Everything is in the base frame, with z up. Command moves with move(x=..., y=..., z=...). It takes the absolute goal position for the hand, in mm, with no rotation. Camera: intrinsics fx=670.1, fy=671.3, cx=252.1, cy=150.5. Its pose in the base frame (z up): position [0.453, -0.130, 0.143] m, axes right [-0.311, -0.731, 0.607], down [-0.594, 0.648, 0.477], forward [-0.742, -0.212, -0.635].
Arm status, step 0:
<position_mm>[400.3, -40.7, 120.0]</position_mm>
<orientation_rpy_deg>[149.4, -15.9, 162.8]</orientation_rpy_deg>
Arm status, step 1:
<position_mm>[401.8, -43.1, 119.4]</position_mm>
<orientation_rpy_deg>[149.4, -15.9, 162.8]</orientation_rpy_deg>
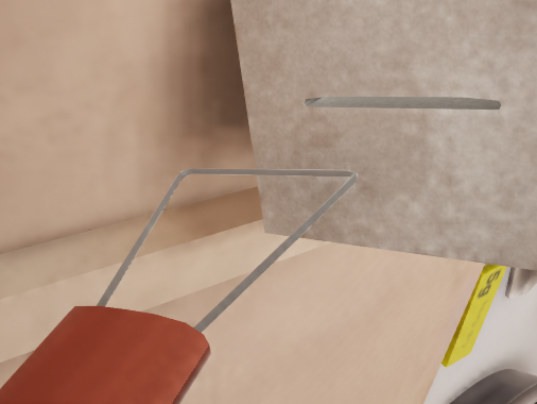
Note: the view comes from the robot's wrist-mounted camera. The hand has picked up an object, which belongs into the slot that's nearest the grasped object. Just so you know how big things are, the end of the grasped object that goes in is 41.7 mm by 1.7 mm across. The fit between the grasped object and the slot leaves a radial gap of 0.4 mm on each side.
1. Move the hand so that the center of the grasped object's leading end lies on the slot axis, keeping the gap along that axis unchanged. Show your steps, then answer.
Now at [401.8, -43.1, 119.4]
Move by [10.6, -14.5, 15.9]
x: 401.8 + 10.6 = 412.4
y: -43.1 - 14.5 = -57.6
z: 119.4 + 15.9 = 135.3
Answer: move(x=412.4, y=-57.6, z=135.3)
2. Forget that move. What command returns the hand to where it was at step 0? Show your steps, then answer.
Now at [401.8, -43.1, 119.4]
Move by [-1.5, 2.4, 0.6]
x: 401.8 - 1.5 = 400.3
y: -43.1 + 2.4 = -40.7
z: 119.4 + 0.6 = 120.0
Answer: move(x=400.3, y=-40.7, z=120.0)
